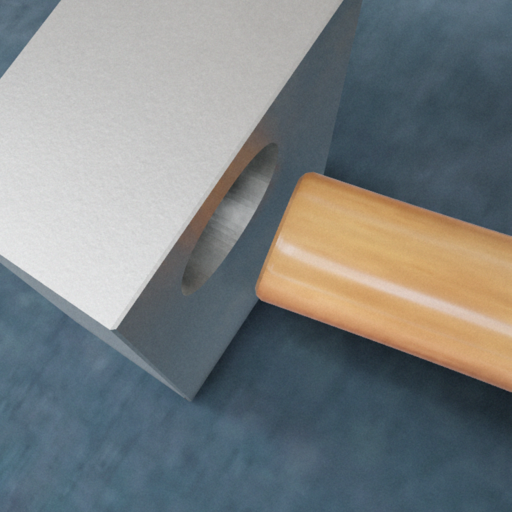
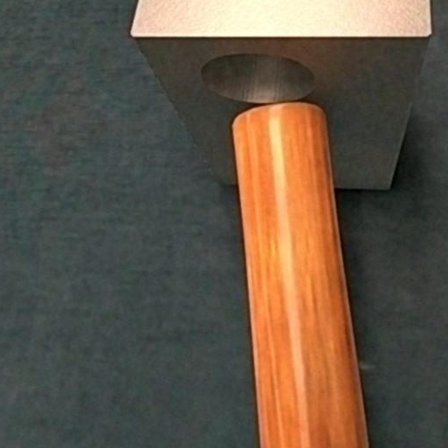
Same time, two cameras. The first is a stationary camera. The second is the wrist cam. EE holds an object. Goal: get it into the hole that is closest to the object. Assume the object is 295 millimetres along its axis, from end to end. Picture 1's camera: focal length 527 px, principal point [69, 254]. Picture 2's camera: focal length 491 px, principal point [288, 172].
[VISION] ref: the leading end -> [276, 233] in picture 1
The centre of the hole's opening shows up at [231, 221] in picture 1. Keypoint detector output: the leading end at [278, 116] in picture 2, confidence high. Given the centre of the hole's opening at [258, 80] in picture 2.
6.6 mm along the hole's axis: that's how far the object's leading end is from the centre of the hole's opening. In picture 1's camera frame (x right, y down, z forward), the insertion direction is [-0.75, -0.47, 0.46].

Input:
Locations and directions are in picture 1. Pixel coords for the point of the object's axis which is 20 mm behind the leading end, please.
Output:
[382, 268]
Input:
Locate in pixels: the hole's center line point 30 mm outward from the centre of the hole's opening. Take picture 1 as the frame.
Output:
[391, 301]
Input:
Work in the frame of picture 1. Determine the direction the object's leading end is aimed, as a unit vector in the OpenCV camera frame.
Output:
[-0.87, -0.35, 0.36]
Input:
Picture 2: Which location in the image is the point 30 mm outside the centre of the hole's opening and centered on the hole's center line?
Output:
[247, 173]
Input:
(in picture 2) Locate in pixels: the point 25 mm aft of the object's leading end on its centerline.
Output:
[287, 193]
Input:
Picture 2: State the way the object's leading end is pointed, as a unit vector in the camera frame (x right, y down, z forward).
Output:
[-0.12, -0.94, 0.33]
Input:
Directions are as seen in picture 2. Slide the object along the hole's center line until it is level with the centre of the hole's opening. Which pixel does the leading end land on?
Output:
[280, 98]
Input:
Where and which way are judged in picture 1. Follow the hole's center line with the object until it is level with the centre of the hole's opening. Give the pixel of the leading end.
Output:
[247, 219]
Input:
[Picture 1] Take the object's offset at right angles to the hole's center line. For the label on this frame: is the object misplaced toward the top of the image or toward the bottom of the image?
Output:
Top
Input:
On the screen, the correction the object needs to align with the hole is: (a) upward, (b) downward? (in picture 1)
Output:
(b) downward
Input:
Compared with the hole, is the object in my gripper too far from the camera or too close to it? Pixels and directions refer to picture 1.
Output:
It's too far from the camera.
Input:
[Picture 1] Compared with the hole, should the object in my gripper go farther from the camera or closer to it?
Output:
It should go closer to the camera.
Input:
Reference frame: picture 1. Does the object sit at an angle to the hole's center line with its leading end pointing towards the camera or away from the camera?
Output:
Towards
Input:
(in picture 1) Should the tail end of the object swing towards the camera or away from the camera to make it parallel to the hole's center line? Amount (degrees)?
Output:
8° towards
